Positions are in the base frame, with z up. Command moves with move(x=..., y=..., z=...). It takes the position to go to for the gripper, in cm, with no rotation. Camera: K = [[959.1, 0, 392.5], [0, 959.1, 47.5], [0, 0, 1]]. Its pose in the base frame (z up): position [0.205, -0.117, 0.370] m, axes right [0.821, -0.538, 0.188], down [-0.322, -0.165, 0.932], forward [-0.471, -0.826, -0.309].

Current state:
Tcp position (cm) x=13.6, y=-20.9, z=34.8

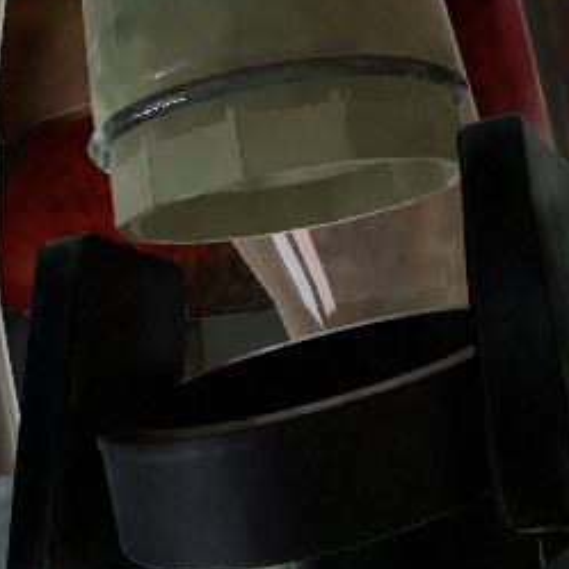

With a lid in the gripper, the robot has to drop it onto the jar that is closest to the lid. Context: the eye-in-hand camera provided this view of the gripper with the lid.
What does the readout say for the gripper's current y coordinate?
-20.9 cm
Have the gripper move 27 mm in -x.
move(x=10.9, y=-20.9, z=34.8)
